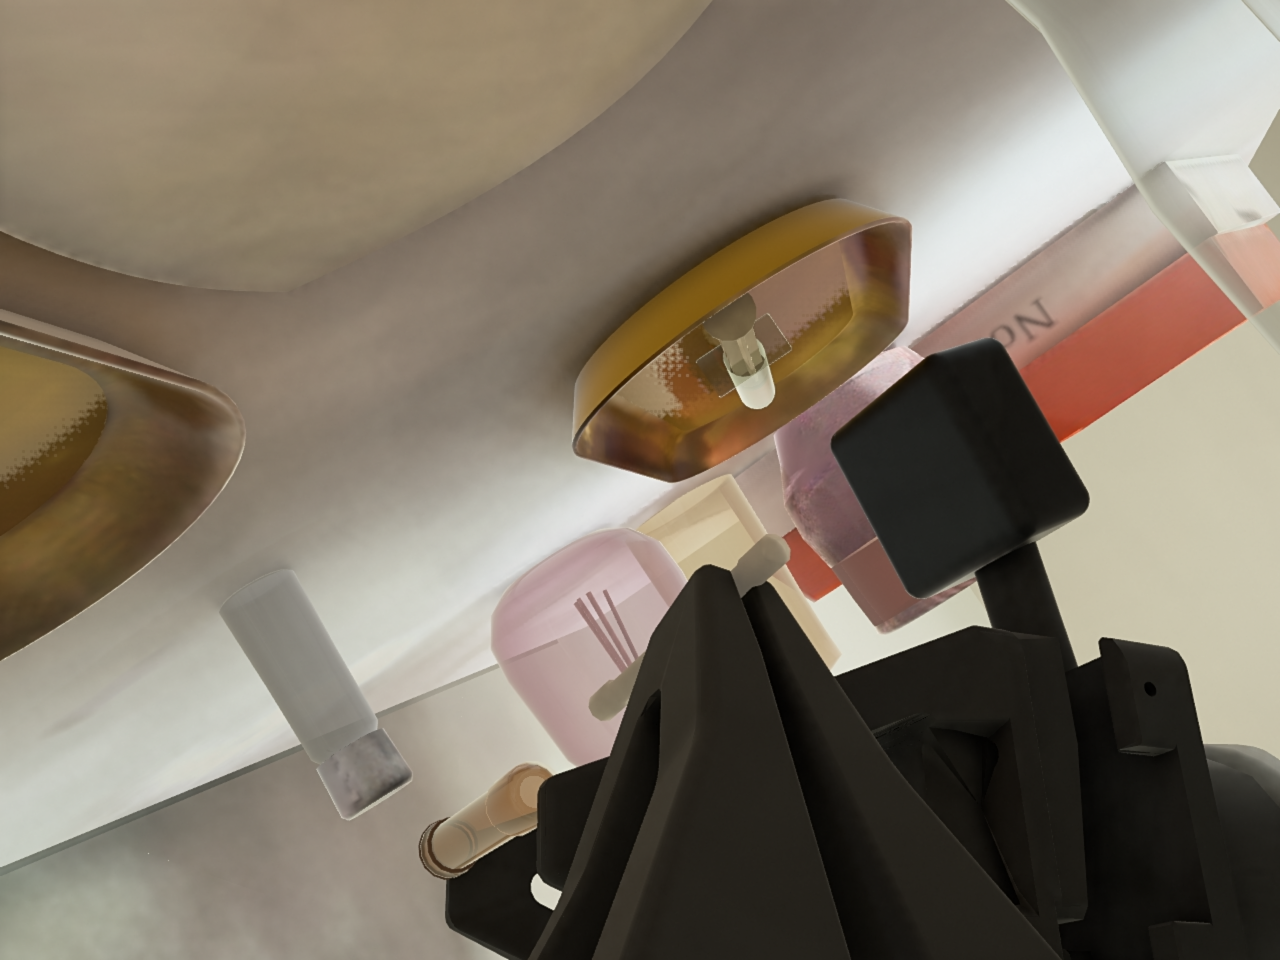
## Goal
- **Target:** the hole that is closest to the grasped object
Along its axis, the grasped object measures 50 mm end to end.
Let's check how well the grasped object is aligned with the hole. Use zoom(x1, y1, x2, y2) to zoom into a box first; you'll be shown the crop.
zoom(420, 630, 650, 860)
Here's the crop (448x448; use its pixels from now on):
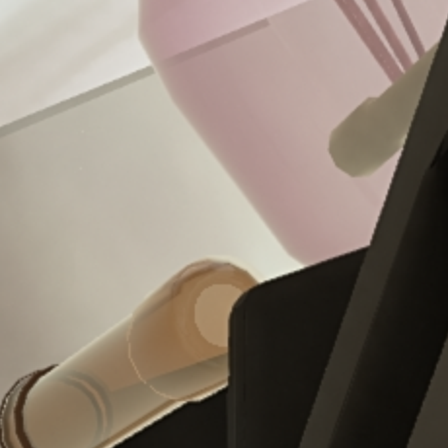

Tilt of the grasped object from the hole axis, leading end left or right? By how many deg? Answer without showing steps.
0°

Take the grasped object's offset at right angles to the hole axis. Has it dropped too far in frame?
No

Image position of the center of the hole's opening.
[223, 315]

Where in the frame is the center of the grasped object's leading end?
[355, 149]

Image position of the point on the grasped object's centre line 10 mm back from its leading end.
[410, 99]

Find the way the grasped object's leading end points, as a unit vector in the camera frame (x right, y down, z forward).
[-0.38, 0.46, 0.80]

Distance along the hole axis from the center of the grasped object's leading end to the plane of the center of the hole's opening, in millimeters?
25 mm

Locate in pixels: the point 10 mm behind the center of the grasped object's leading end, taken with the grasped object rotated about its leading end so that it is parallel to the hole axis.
[409, 100]

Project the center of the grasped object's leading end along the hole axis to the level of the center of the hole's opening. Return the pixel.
[240, 253]
